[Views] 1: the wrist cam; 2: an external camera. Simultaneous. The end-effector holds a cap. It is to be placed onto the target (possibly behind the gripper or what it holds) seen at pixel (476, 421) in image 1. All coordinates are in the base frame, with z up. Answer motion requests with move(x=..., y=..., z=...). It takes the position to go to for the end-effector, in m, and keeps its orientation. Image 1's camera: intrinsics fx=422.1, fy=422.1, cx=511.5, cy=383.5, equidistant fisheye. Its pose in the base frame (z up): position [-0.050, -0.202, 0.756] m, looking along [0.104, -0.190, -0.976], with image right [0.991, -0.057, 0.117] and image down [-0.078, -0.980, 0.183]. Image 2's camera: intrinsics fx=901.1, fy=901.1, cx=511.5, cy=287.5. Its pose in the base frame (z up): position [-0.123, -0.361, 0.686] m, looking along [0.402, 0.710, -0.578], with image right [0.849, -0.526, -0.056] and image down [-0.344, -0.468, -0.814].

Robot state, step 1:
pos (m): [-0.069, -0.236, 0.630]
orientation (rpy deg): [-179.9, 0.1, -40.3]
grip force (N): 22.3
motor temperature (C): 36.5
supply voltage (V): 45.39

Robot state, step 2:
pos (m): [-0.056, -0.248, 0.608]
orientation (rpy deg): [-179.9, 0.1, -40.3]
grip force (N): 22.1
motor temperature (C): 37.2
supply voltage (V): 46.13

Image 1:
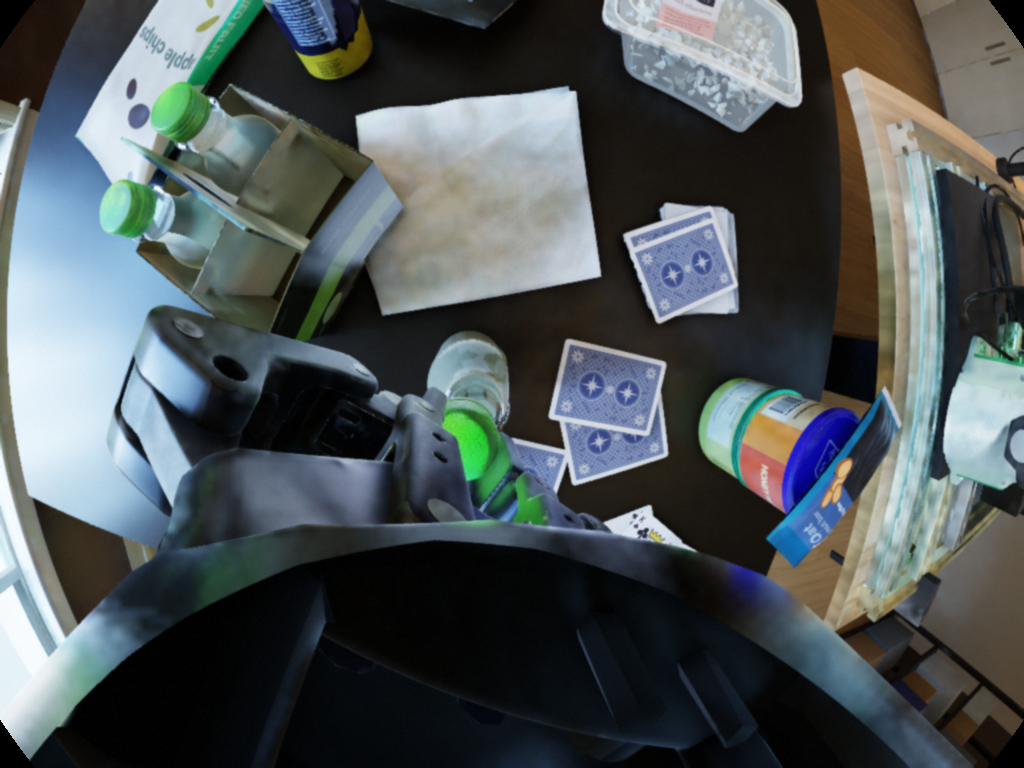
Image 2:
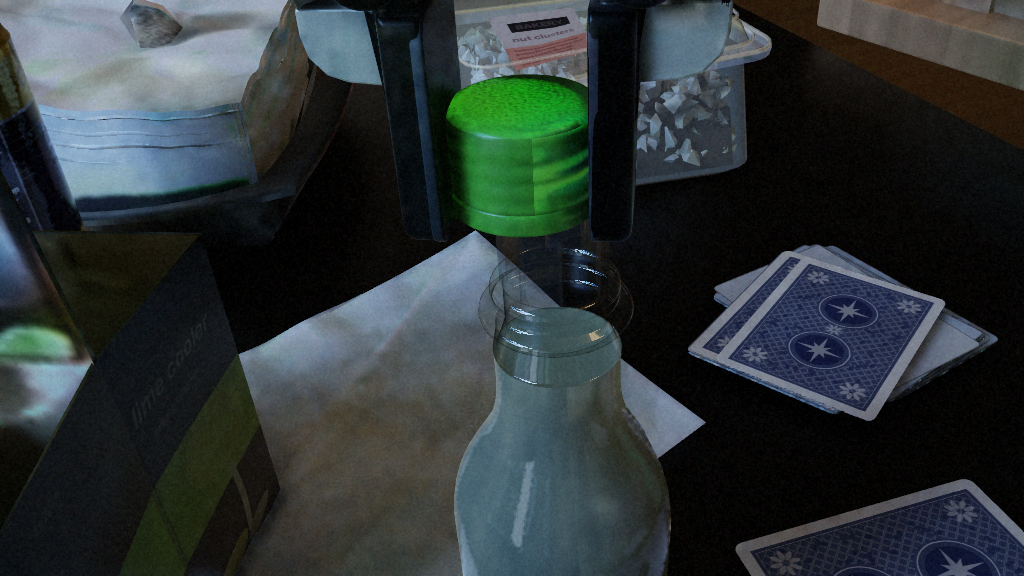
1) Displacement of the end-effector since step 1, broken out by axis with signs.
[0.013, -0.012, -0.022]

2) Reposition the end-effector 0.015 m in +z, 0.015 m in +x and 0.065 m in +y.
move(x=-0.041, y=-0.183, z=0.623)
